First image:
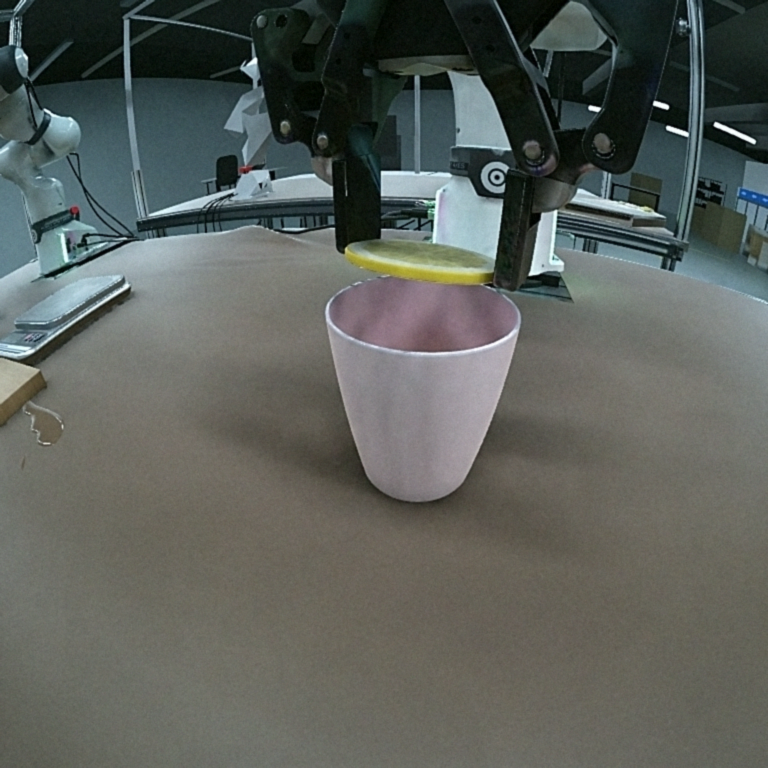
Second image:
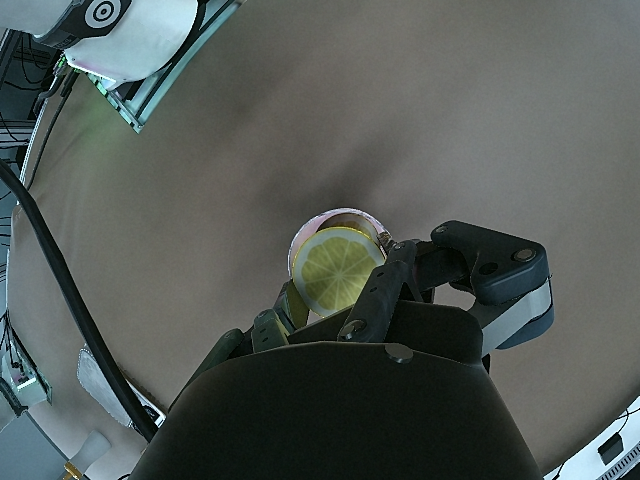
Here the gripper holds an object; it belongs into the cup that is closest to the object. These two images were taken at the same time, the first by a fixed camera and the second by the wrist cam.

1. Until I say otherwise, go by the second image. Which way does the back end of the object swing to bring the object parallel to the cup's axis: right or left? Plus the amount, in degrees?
right, 3°
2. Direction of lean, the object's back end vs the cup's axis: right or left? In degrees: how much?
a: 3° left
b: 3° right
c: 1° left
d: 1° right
a
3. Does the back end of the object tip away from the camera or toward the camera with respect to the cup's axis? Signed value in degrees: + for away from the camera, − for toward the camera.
-7
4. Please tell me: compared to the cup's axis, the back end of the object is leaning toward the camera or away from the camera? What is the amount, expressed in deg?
toward, 7°
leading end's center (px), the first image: (424, 262)
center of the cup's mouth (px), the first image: (423, 304)
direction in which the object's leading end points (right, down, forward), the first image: [-0.08, 0.86, 0.51]
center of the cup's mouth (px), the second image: (342, 266)
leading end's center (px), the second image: (339, 274)
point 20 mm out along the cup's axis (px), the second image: (340, 276)
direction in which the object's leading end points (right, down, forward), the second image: [0.17, -0.09, 0.98]
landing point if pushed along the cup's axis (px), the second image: (341, 266)
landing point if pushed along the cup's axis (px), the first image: (423, 303)
